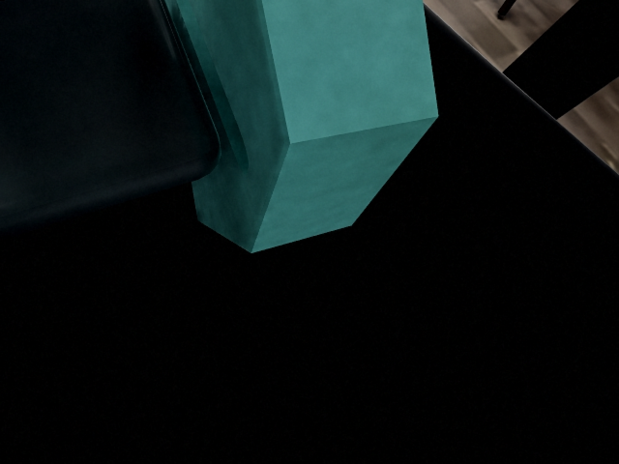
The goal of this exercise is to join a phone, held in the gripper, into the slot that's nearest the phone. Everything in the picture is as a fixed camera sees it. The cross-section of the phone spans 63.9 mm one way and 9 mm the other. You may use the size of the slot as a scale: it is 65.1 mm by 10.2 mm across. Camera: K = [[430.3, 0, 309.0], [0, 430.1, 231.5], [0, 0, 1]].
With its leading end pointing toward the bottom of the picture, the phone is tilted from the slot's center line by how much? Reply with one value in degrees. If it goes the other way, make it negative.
-8
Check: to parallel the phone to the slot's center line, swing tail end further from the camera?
no
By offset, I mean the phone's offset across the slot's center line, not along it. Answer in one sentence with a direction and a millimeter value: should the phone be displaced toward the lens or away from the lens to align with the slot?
It should be displaced 8 mm toward the lens.
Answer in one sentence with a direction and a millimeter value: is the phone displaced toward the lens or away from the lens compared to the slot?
It is displaced 8 mm away from the lens.
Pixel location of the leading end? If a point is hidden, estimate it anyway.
(189, 64)
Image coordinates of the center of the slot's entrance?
(205, 60)
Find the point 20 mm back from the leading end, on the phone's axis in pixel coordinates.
(111, 83)
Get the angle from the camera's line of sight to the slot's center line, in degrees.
77
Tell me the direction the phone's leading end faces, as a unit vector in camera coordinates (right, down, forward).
[0.92, -0.33, 0.22]
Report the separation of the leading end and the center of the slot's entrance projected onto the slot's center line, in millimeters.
2
